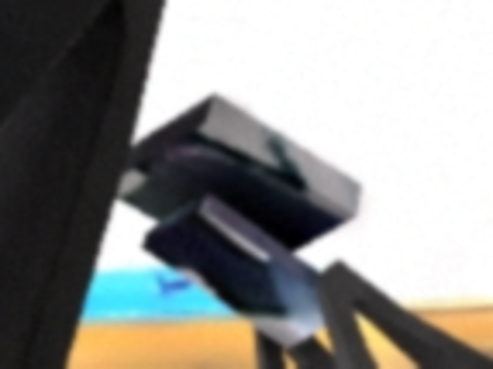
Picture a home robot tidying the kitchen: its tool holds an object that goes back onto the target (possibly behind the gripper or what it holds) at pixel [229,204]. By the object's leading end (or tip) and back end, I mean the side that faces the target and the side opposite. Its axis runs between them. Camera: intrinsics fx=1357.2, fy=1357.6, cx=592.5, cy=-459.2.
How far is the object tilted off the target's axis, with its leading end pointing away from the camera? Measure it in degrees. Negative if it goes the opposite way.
+3.5
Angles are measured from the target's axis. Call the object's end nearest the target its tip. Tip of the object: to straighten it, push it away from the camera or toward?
Toward
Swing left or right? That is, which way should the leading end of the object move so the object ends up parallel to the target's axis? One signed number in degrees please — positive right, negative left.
-4.5
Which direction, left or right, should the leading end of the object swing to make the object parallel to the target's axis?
Left
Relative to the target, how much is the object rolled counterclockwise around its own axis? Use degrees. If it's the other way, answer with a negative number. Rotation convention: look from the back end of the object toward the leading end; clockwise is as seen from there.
+1.4
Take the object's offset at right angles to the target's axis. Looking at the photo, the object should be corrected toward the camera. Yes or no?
Yes
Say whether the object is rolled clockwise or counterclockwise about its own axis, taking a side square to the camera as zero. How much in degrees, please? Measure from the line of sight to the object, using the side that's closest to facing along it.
Clockwise, 27.9°
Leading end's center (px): (251, 262)
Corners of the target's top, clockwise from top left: (100, 190), (199, 119), (355, 217), (256, 282)
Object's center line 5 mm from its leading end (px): (247, 274)
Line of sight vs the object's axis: 54.1°
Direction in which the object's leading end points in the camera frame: [0.06, -0.41, 0.91]
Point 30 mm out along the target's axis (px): (210, 279)
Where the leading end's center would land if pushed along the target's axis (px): (260, 222)
